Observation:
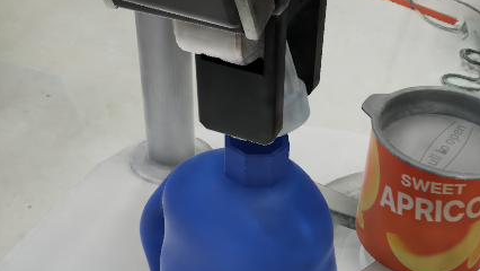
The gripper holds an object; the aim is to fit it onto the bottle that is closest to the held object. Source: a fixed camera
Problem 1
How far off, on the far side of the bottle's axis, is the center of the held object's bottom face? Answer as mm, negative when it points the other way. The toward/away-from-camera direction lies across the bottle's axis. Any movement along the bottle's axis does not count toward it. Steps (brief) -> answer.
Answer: Lower end at [268, 120], bottle at [257, 137]
Gap along the axis ≈ 6.2 mm
Pushed straight on, it lands at [267, 138]
Its miss has a component of 0.2 px away from the camera
Scale that way ≈ 2.01 px/mm
Offset = 0.2 / 2.01 = 0.1 mm
Final answer: 0.1
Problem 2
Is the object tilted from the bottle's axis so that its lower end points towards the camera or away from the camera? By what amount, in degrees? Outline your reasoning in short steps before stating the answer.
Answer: If it were straight, the object would be seen about 56° from end-on
It's seen about 65° from end-on
Its rear end leans 65 - 56 = 9° away from the camera, so its lower end points towards the camera
Final answer: towards, 9 deg
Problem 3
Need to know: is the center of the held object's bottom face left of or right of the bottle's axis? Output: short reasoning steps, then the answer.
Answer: Lower end at [268, 120], bottle at [257, 137]
Gap along the axis ≈ 6.2 mm
Pushed straight on, it lands at [267, 138]
Its miss has a component of 9.9 px right
Scale that way ≈ 3.48 px/mm
Offset = 9.9 / 3.48 = 2.8 mm
Final answer: right
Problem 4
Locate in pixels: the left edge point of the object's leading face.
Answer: [225, 128]
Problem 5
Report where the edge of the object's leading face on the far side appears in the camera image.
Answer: [270, 102]
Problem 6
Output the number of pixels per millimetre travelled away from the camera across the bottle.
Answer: 2.0
